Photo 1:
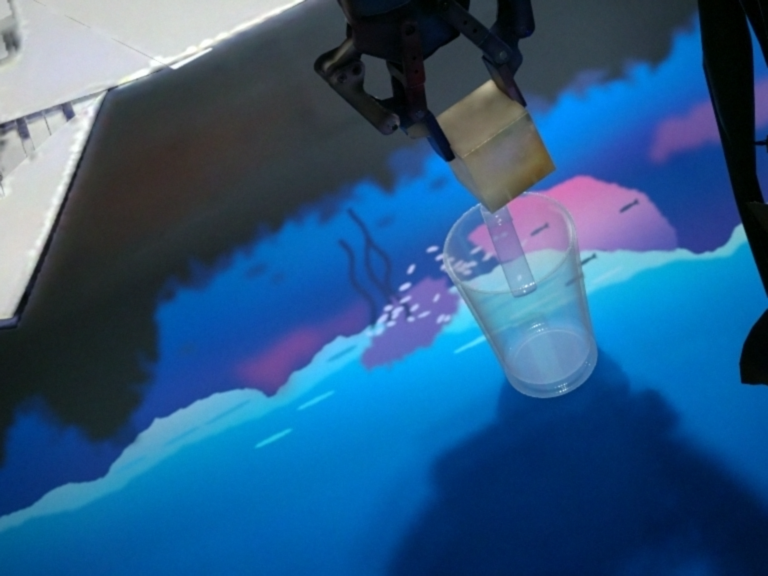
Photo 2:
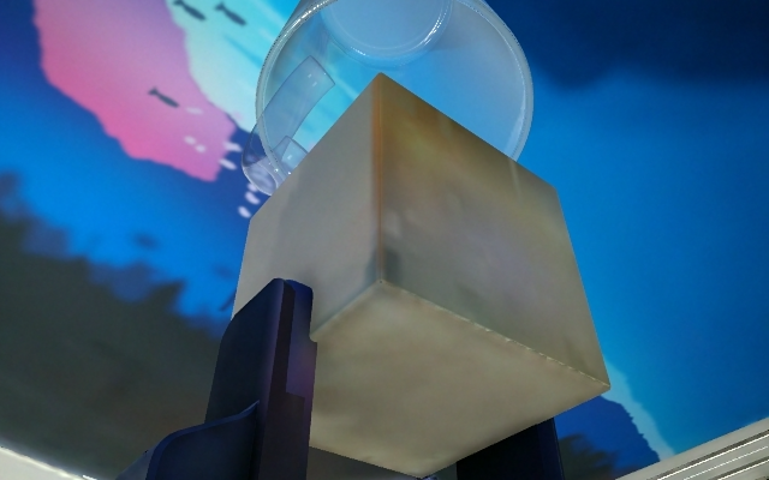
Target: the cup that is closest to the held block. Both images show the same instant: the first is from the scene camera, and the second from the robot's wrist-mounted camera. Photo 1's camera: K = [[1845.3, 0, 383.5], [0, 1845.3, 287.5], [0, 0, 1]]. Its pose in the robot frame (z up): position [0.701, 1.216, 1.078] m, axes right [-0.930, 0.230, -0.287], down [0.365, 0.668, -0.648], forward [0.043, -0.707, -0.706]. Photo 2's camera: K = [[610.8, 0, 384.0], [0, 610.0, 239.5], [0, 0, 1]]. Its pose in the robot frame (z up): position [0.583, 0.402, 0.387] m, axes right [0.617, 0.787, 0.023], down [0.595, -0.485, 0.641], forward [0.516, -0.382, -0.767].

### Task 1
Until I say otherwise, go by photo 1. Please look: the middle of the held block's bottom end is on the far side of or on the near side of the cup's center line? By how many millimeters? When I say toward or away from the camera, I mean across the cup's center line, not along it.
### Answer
7 mm to the near side

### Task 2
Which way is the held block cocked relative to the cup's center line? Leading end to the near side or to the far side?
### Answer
Near side

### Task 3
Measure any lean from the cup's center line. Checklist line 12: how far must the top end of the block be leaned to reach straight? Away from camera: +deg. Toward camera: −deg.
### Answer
-5°

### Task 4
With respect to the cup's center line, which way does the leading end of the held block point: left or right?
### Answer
Right

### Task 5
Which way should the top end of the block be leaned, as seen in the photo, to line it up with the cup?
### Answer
Right

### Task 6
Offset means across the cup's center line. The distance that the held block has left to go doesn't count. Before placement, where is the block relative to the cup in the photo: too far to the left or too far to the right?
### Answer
It's too far to the right.
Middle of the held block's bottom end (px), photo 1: [506, 174]
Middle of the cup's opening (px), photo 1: [508, 241]
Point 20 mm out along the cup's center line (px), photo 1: [501, 220]
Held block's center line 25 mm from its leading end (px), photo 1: [491, 146]
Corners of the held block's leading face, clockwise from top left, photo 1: [456, 180], [519, 136], [557, 169], [492, 215]
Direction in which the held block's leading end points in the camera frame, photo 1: [0.40, 0.67, 0.62]
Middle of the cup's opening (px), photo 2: [395, 123]
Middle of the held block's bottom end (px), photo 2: [399, 203]
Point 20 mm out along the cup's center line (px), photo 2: [397, 155]
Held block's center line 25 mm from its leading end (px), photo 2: [403, 290]
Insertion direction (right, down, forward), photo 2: [-0.02, -0.64, 0.77]
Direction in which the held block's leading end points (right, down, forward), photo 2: [-0.01, -0.74, 0.67]
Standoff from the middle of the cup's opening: 64 mm
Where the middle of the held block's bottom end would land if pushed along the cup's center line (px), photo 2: [391, 80]
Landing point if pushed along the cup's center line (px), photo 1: [529, 242]

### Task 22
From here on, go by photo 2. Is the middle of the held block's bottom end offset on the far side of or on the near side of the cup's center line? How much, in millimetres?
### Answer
15 mm to the near side

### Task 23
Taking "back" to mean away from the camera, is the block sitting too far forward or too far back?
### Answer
too far forward
